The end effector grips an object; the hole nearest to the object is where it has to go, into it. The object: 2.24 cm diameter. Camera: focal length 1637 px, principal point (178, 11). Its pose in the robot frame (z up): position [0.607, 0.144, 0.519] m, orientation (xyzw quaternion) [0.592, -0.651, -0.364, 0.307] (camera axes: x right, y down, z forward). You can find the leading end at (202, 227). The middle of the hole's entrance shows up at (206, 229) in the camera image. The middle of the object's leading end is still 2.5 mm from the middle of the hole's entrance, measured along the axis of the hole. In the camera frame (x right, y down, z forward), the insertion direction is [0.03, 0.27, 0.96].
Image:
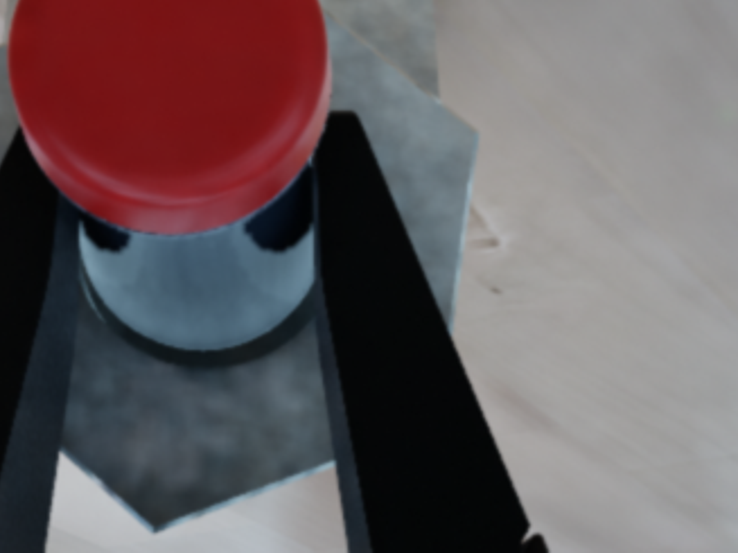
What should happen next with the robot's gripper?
It's lined up and straight, so guide it straight in.
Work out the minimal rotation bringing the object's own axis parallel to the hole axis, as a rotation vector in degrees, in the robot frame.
[0, -1, -1]
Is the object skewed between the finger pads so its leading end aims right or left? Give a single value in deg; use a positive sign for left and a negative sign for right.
0.5
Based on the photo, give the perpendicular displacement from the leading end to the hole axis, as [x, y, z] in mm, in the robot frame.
[0.0, -0.3, -0.1]
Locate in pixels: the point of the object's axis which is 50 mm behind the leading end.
(176, 97)
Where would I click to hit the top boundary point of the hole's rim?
(205, 97)
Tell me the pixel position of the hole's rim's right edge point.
(342, 229)
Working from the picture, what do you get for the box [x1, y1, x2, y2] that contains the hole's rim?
[71, 98, 341, 367]
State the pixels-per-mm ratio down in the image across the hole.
10.7
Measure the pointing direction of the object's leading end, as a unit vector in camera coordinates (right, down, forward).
[0.05, 0.29, 0.96]
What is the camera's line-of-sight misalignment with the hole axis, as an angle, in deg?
7.9°
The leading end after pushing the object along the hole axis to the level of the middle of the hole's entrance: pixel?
(203, 231)
